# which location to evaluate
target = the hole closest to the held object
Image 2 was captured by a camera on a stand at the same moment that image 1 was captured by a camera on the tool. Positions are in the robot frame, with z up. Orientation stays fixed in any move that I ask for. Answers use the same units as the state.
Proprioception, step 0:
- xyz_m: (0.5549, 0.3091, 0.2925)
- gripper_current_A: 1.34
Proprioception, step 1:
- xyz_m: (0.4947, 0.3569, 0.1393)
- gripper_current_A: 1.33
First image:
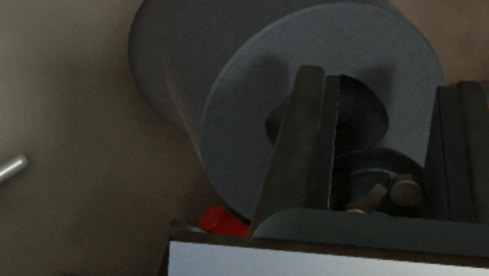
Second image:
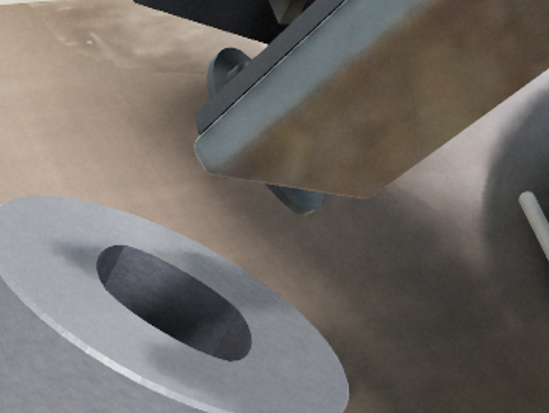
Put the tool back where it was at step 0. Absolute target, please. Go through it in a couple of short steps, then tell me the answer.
Now at (0.4947, 0.3569, 0.1393)
Move by (0.0602, -0.0478, 0.1532)
x: 0.4947 + 0.0602 = 0.5549
y: 0.3569 - 0.0478 = 0.3091
z: 0.1393 + 0.1532 = 0.2925
Answer: (0.5549, 0.3091, 0.2925)
